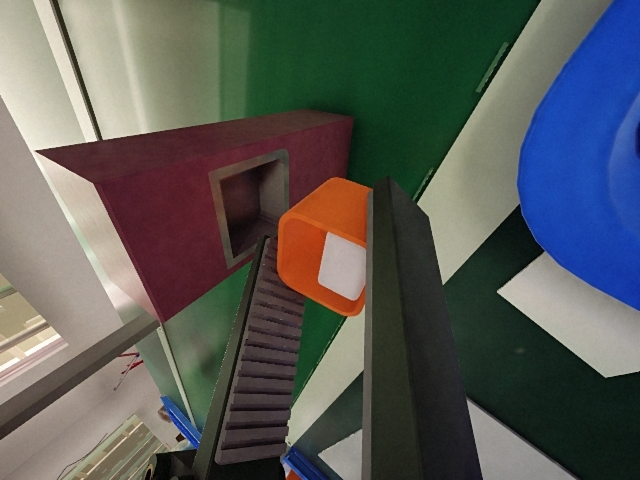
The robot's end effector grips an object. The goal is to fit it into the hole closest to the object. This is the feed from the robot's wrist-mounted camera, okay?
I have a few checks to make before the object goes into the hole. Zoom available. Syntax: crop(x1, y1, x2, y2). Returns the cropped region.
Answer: crop(130, 70, 370, 310)
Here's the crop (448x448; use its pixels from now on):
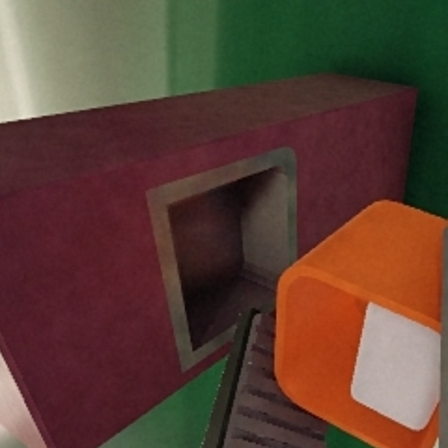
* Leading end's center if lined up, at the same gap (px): [322, 288]

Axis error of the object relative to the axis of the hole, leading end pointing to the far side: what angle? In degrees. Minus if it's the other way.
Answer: -7

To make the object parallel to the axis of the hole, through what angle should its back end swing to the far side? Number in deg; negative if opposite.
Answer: -7
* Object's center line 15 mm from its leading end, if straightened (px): [387, 314]
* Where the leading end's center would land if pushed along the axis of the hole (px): [239, 255]
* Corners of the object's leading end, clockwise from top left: [278, 266], [368, 199], [350, 302], [273, 383]
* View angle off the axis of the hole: 51°
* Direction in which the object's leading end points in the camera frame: [-0.87, -0.39, 0.28]
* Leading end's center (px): [322, 288]
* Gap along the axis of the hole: 0.0224 m
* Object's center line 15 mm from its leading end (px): [388, 318]

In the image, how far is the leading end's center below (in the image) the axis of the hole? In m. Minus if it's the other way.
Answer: 0.0001
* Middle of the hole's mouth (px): [240, 255]

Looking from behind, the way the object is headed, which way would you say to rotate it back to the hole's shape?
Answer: Clockwise.

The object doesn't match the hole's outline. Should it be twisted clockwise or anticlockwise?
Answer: clockwise
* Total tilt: 8°
